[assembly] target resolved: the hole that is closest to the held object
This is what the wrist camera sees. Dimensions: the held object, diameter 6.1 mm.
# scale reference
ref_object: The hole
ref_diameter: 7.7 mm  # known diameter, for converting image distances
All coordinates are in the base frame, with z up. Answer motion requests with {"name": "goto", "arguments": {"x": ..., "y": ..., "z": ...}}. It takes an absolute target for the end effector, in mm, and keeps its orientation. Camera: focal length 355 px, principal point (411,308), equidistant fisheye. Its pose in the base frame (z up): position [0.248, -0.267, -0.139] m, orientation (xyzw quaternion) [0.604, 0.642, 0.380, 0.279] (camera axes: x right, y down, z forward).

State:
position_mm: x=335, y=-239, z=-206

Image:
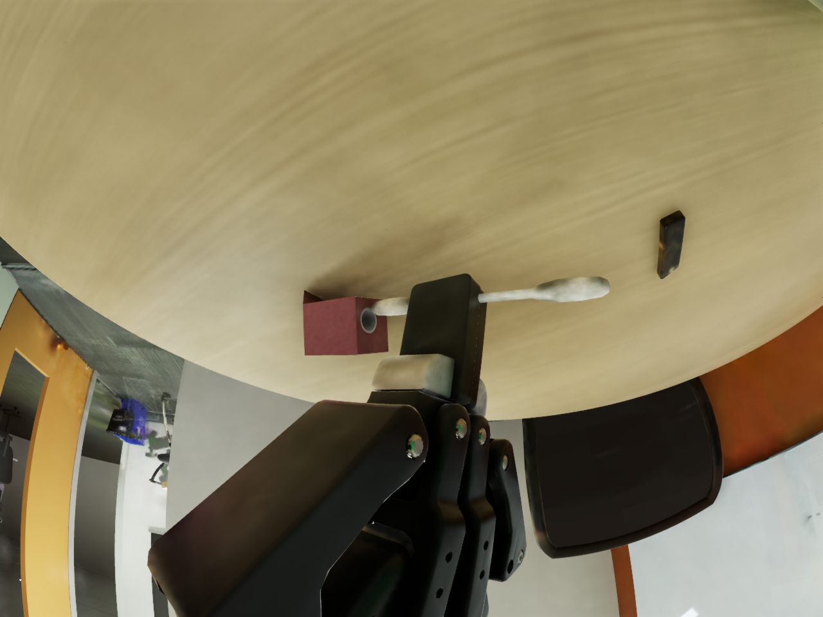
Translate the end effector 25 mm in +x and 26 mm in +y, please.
{"name": "goto", "arguments": {"x": 360, "y": -213, "z": -206}}
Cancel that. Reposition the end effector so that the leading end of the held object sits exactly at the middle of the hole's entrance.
{"name": "goto", "arguments": {"x": 336, "y": -241, "z": -202}}
